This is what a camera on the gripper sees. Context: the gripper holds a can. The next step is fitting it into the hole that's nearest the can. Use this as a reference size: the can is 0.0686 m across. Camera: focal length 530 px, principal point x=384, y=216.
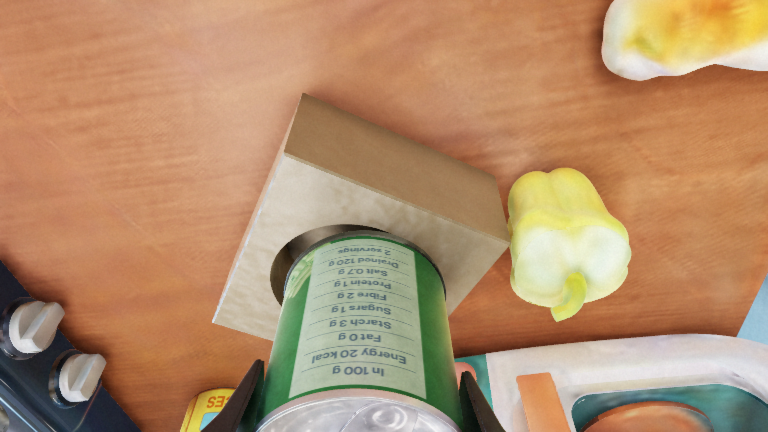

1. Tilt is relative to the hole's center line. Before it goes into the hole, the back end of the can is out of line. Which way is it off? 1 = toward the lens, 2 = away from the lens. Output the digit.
1
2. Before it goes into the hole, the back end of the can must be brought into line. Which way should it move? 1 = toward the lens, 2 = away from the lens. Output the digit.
2
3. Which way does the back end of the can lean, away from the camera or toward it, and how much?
Toward the camera, 6 degrees.
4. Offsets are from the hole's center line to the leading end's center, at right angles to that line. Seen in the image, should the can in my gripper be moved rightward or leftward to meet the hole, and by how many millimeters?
Leftward, 6.5 mm
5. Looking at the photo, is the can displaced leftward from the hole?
No
